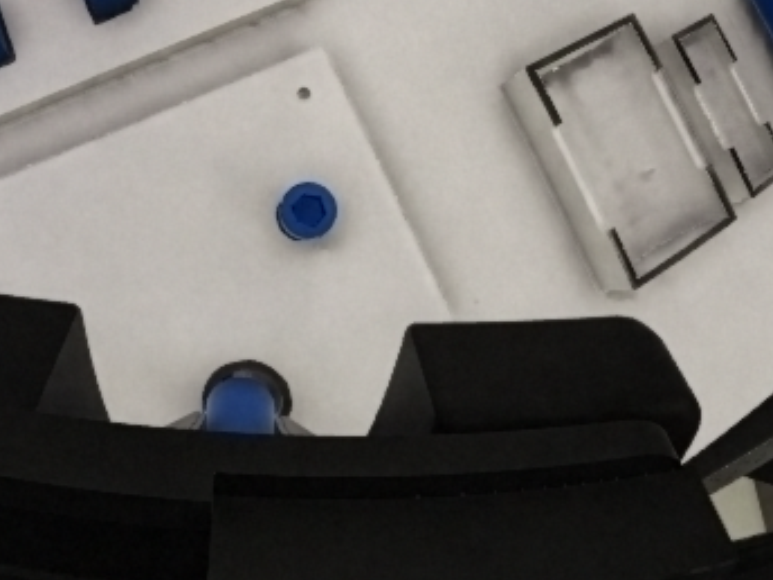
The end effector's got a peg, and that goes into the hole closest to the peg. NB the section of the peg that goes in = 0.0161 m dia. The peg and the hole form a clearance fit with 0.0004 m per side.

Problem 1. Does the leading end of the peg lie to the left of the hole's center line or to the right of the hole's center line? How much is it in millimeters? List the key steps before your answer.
Leading end at (240,406), hole at (247,403)
Gap along the axis ≈ 4.7 mm
Pushed straight in, it lands at (240,403)
Its miss has a component of 6.7 px left
Scale that way ≈ 4.09 px/mm
Offset = 6.7 / 4.09 = 1.6 mm
So: left, 1.6 mm
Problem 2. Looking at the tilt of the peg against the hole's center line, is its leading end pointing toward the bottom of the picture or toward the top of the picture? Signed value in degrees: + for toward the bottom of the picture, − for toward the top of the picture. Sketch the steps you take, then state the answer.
Leading end at (240,406)
10 mm back along its center line: (239,422)
If it were straight, that would be at (240,413)
The difference has a component of 8.7 px toward the bottom of the picture
At about 4.17 px/mm, that's 8.7 / 4.17 = 2.1 mm
Its back end leans asin(2.1 / 10) = 12° that way, so its leading end points toward the top of the picture
So: -12
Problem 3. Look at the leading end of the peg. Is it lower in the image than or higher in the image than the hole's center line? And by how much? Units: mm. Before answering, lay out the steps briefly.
Leading end at (240,406), hole at (247,403)
Gap along the axis ≈ 4.7 mm
Pushed straight in, it lands at (240,403)
Its miss has a component of 0.5 px toward the bottom of the picture
Scale that way ≈ 3.88 px/mm
Offset = 0.5 / 3.88 = 0.1 mm
So: lower, 0.1 mm
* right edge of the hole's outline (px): (282,403)
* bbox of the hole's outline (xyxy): [212, 369, 282, 435]
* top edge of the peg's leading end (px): (240,375)
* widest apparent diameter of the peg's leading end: 68 px
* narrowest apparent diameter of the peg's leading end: 60 px
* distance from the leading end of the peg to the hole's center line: 1.7 mm
